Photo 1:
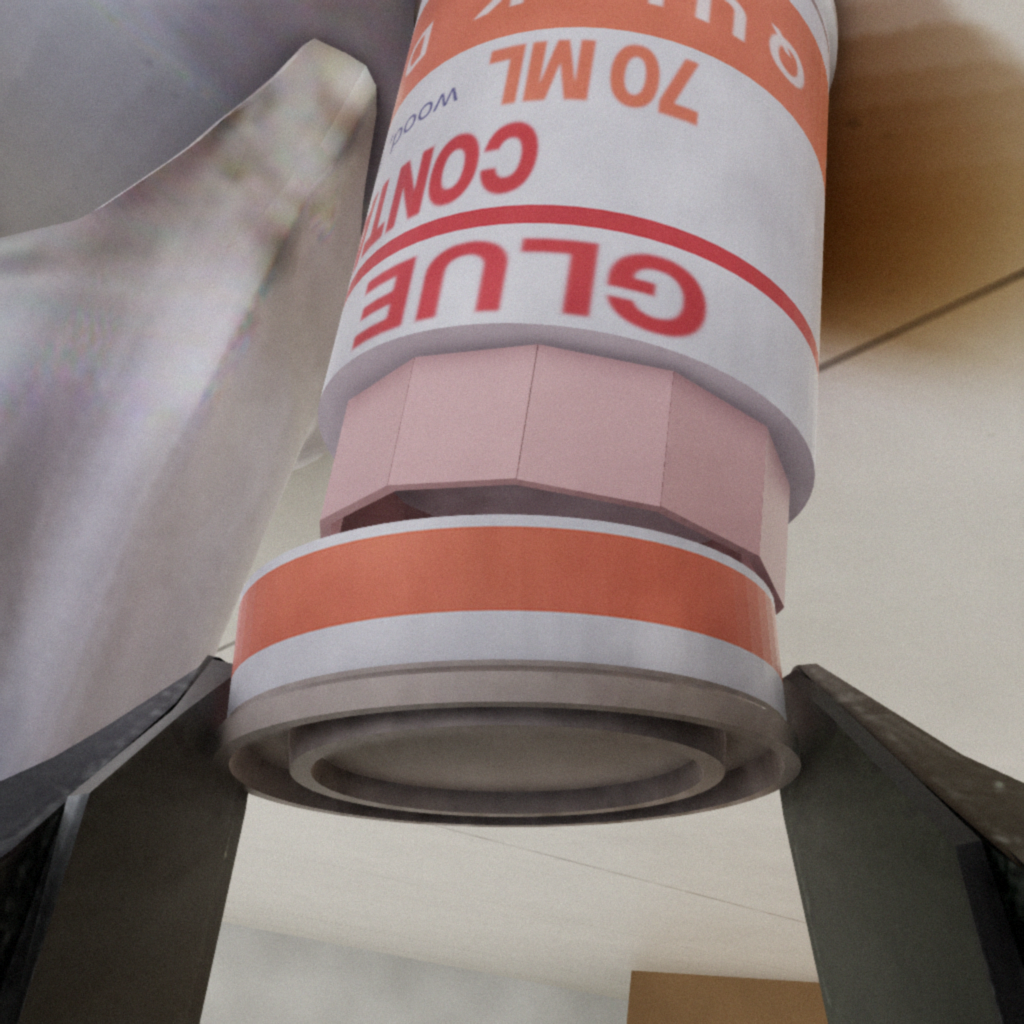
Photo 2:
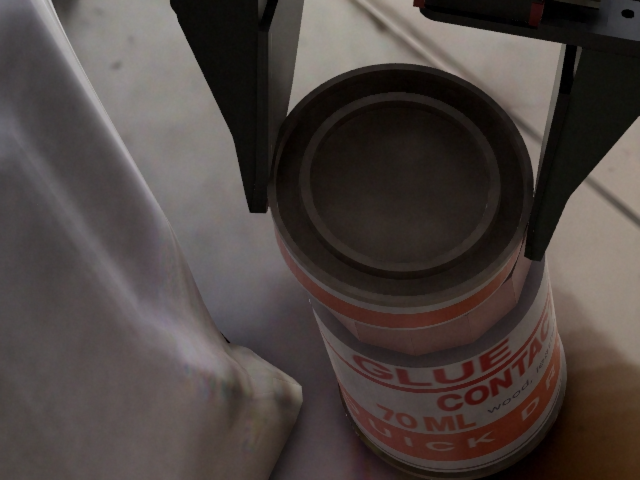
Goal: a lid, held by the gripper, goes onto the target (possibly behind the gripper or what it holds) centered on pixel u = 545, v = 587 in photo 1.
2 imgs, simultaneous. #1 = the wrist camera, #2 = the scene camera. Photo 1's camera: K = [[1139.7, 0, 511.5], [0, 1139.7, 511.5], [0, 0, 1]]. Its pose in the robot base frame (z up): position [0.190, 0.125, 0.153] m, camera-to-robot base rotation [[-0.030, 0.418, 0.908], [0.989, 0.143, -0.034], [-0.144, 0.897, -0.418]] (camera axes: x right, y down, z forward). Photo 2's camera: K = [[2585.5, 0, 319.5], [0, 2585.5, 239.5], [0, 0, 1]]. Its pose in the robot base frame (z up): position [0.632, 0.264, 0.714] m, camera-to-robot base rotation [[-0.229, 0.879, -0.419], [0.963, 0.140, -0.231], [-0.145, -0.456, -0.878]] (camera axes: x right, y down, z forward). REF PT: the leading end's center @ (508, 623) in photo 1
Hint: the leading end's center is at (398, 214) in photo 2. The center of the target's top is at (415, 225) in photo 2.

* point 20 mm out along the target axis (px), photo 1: (523, 735)
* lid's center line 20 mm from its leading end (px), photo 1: (508, 778)
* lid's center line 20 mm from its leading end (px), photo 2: (400, 180)
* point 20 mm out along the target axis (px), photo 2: (406, 190)
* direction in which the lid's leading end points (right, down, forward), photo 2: [0.00, 0.43, 0.90]
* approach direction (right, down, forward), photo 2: [0.14, 0.46, 0.88]
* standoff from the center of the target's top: 5.7 mm
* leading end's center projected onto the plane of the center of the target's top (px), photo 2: (400, 223)
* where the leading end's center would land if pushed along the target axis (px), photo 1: (514, 582)

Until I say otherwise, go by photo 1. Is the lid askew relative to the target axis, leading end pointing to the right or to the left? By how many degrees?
left, 8°

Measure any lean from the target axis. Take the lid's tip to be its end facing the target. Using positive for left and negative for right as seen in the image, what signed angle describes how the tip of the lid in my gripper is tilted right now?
8°

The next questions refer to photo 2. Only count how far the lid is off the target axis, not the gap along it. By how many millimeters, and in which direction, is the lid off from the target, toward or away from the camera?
1.6 mm away from the camera

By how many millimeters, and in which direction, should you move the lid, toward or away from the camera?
1.6 mm toward the camera

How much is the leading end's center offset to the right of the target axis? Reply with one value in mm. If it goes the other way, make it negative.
-3.7

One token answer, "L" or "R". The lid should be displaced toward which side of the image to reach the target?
R
